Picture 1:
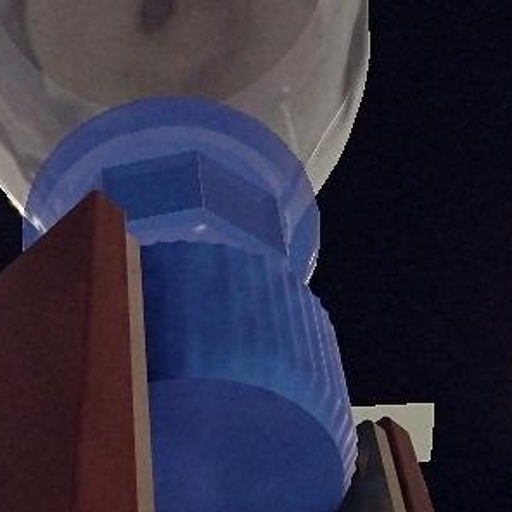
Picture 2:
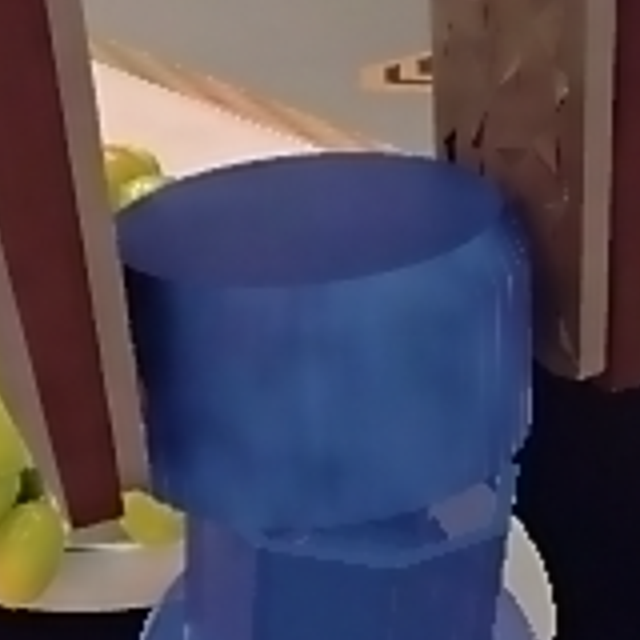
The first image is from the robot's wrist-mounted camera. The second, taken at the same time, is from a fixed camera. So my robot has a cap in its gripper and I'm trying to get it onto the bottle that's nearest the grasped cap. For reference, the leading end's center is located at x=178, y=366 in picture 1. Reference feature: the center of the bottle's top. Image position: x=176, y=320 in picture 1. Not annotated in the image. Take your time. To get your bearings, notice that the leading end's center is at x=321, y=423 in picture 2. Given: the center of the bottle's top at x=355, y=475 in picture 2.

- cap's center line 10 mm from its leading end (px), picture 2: x=309, y=295
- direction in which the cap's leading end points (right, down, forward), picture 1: [-0.05, -0.65, 0.76]

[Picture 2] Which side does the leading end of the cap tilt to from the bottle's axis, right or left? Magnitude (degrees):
8° right

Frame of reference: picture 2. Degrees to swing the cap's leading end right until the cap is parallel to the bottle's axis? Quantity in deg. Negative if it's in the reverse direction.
-8
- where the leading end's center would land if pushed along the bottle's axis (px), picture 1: x=177, y=345

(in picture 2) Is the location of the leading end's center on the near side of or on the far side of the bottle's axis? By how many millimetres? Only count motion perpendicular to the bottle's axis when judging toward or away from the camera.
0.9 mm to the far side

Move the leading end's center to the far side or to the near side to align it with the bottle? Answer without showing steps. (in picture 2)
near side
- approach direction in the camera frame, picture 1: [-0.03, -0.54, 0.84]
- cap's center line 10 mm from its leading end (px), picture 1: x=184, y=442
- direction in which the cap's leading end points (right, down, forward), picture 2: [0.09, 0.86, 0.50]

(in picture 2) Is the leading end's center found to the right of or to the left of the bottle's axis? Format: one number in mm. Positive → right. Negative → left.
-2.8

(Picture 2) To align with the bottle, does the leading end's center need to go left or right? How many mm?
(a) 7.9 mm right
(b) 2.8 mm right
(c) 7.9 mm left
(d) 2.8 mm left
b
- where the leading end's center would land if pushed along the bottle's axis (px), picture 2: x=318, y=466

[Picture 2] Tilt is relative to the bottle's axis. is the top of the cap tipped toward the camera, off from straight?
no

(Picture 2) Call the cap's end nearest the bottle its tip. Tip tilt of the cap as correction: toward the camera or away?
As correction, the tip should be tilted 2° away from the camera.
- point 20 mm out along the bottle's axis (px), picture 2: x=375, y=217
